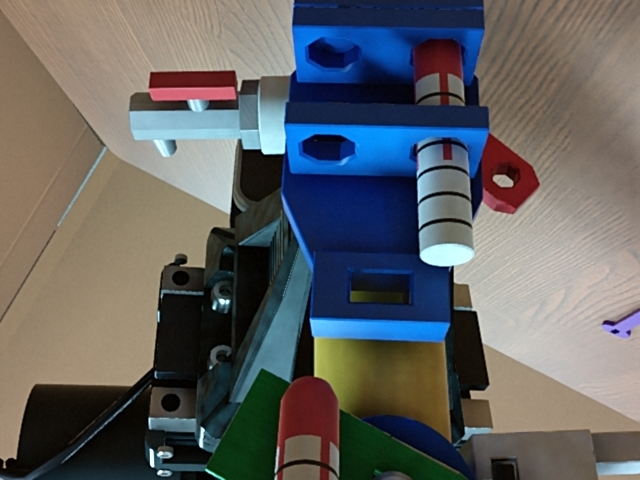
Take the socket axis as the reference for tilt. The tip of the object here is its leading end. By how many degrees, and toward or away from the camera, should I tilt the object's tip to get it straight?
27 degrees, toward the camera.
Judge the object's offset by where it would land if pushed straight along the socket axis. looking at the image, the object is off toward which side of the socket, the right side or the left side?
the left side
